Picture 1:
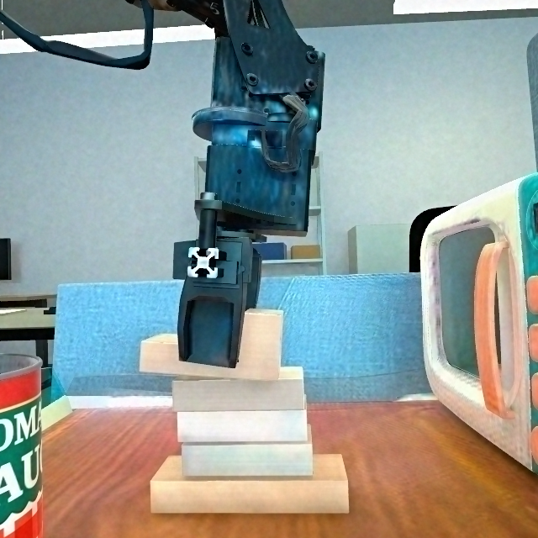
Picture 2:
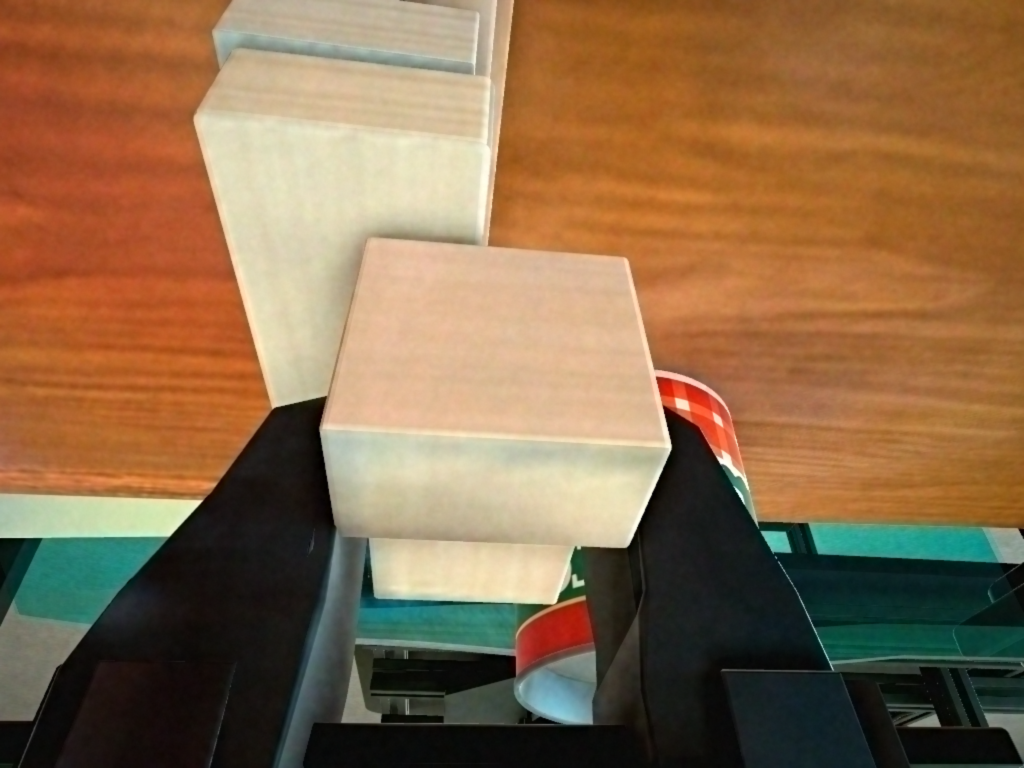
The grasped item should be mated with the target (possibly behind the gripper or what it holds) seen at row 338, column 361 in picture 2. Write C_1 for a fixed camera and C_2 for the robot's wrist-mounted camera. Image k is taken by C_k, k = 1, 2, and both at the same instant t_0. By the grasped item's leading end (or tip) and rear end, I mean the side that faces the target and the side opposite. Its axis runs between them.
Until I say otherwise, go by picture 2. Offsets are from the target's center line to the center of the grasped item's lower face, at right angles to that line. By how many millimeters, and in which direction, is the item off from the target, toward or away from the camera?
9 mm away from the camera
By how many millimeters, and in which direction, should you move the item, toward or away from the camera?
9 mm toward the camera
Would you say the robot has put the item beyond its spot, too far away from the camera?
Yes
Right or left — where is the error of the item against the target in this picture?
Right
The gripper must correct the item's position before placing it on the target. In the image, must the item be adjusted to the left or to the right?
To the left
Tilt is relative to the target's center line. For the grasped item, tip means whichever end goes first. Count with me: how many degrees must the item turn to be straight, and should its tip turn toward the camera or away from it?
5 degrees, toward the camera.
